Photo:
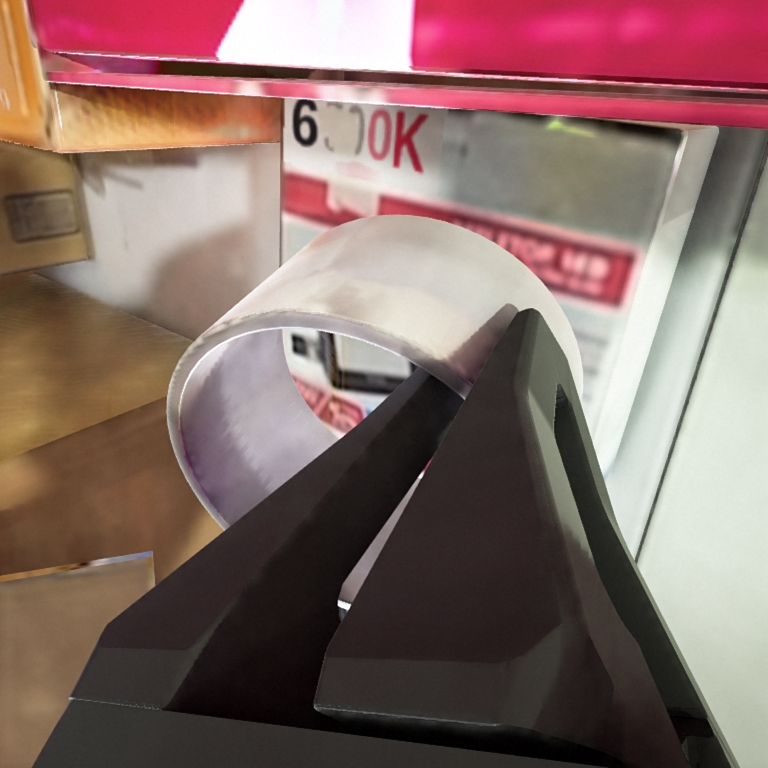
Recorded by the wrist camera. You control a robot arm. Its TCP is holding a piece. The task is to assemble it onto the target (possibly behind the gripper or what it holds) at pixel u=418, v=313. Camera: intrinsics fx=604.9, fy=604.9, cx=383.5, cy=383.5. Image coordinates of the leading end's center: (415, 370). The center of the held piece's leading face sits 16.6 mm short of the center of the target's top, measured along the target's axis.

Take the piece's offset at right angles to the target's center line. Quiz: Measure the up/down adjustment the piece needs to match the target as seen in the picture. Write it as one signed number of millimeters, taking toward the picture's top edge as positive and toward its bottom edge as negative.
+12.7 mm

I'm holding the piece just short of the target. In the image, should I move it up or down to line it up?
up

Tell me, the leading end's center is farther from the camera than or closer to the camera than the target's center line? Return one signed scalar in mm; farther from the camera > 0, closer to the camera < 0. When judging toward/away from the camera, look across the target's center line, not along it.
-3.7

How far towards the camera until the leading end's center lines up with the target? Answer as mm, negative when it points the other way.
-3.7

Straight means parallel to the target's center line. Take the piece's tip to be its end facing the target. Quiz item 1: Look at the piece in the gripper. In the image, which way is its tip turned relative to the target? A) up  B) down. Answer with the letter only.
A

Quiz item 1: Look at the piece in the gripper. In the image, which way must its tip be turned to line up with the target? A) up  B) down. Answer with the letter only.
B

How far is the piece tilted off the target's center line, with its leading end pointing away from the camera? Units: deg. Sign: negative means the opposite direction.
5

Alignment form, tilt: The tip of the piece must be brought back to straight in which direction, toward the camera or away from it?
The tip must be brought back 5° toward the camera.

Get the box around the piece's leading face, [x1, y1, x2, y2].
[272, 213, 583, 489]

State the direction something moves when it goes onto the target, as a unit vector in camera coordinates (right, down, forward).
[0.59, -0.33, 0.74]

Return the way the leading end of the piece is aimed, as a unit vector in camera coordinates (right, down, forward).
[0.36, -0.56, 0.74]

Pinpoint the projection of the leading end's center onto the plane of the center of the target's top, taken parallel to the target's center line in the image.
(449, 351)

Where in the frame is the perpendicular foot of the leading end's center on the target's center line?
(382, 330)

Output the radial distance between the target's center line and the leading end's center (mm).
13.2 mm
